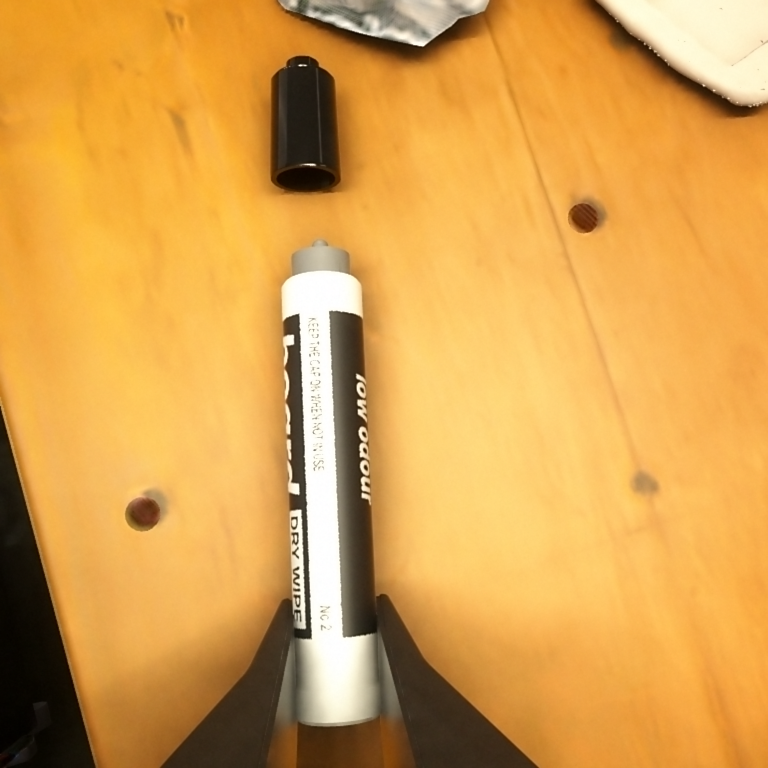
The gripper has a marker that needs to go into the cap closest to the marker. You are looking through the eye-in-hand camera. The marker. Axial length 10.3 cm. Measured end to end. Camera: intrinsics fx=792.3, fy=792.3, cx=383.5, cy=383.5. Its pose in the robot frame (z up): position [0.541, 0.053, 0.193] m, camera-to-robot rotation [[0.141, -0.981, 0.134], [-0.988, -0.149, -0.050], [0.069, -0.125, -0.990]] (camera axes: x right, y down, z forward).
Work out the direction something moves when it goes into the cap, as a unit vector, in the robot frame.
[0.98, 0.18, 0.00]

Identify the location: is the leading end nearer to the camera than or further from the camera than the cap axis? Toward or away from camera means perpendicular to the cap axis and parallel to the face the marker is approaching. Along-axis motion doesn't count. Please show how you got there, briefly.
Leading end at [319, 239], cap at [306, 179]
Gap along the axis ≈ 17.3 mm
Pushed straight in, it lands at [317, 166]
Its miss has a component of 12.3 px nearer to the camera
Scale that way ≈ 1.66 px/mm
Offset = 12.3 / 1.66 = 7.4 mm
So: nearer

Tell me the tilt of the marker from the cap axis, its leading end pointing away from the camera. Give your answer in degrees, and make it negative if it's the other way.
4

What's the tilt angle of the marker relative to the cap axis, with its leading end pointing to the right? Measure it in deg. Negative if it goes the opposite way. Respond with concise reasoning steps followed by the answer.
Leading end at [319, 239]
50 mm back along its center line: [328, 457]
If it were straight, that would be at [326, 459]
The difference has a component of 2.0 px to the right
At about 4.6 px/mm, that's 2.0 / 4.6 = 0.4 mm
Its back end leans asin(0.4 / 50) = 0° that way
So: 0

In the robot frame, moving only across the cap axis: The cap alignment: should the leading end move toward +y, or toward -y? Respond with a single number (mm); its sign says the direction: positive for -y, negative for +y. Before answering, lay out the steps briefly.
Move to the right ≈ -2.8 mm, along [0.18, -0.98, -0.01]
Move further from the camera ≈ 7.4 mm, along [0.00, 0.01, -1.00]
y: -2.8 × -0.98 + 7.4 × 0.01 = 2.8 mm
So: -2.8

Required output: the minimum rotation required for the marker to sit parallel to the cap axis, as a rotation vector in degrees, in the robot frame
[1, -4, -1]

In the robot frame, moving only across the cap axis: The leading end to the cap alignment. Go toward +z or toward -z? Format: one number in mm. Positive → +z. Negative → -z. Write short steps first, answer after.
Move to the right ≈ -2.8 mm, along [0.18, -0.98, -0.01]
Move further from the camera ≈ 7.4 mm, along [0.00, 0.01, -1.00]
z: -2.8 × -0.01 + 7.4 × -1.0 = -7.4 mm
So: -7.4
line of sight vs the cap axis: 68°
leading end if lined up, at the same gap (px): [308, 249]
